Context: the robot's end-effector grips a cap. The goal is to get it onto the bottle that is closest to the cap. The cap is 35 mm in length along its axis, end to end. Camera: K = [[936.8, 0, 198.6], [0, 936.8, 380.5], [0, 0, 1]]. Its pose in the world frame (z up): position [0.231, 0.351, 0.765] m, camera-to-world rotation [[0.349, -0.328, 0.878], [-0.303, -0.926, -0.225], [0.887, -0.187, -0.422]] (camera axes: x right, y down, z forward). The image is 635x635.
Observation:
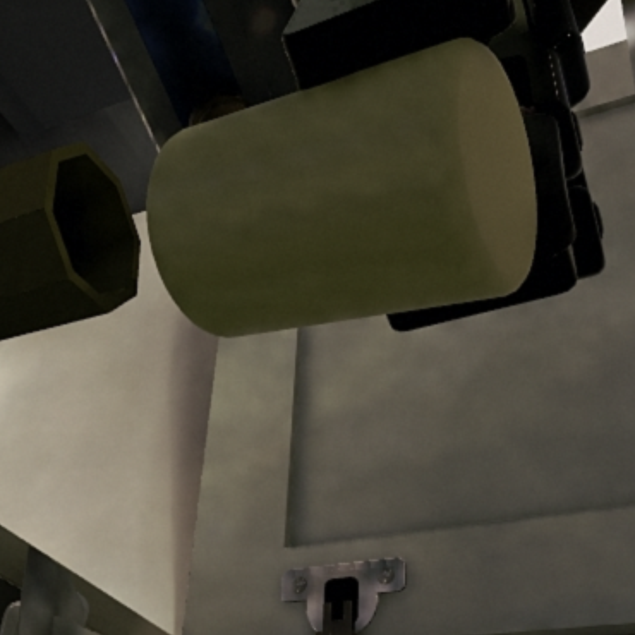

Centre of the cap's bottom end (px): (208, 235)
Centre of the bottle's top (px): (97, 226)
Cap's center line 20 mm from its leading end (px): (364, 201)
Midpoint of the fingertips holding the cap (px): (435, 169)
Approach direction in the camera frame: [-0.89, 0.19, 0.42]
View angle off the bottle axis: 61°
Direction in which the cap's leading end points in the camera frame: [-0.81, 0.09, 0.58]
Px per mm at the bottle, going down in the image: 8.7
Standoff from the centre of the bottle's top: 12 mm
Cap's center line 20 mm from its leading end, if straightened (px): (374, 188)
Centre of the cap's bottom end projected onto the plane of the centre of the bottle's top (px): (123, 259)
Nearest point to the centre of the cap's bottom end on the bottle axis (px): (184, 199)
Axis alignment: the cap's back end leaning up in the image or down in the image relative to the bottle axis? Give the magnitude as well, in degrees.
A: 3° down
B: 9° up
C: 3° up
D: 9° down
A
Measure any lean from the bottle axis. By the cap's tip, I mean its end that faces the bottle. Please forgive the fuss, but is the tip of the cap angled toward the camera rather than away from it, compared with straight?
No
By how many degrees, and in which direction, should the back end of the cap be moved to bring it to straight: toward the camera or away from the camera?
11°, away from the camera
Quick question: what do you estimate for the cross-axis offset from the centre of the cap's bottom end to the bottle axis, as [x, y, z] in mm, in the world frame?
[-3.5, 4.9, 0.0]
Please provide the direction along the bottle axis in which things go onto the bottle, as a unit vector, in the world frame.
[0.00, 0.00, -1.00]
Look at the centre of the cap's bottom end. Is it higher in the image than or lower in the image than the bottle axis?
Lower
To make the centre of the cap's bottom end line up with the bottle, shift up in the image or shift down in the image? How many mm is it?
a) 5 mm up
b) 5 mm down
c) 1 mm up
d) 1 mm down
a
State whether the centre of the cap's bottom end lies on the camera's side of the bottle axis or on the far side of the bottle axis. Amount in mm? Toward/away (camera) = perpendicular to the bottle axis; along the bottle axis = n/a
4 mm to the far side
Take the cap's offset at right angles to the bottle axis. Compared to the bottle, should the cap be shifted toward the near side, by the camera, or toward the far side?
Toward the near side, 4 mm.
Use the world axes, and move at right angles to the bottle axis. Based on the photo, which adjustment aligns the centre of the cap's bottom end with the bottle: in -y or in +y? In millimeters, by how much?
5 mm +y
